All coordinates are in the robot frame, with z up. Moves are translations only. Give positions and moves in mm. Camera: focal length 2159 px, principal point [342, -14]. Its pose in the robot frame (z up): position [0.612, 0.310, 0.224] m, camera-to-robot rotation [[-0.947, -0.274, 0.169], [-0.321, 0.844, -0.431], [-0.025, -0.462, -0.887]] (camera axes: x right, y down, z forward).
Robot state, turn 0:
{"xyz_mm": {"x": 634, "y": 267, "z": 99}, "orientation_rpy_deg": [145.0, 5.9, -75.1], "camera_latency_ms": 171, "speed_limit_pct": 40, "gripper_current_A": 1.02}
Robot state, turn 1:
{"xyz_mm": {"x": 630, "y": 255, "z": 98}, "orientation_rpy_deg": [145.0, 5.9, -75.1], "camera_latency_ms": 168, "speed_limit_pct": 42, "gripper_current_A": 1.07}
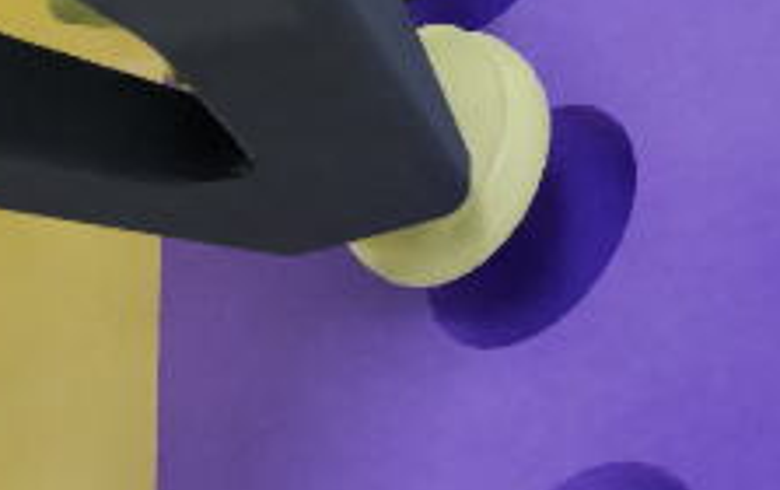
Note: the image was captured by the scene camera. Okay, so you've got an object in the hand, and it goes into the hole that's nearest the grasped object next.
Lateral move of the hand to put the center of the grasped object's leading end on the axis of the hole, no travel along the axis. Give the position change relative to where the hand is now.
{"x": -2, "y": 1, "z": 2}
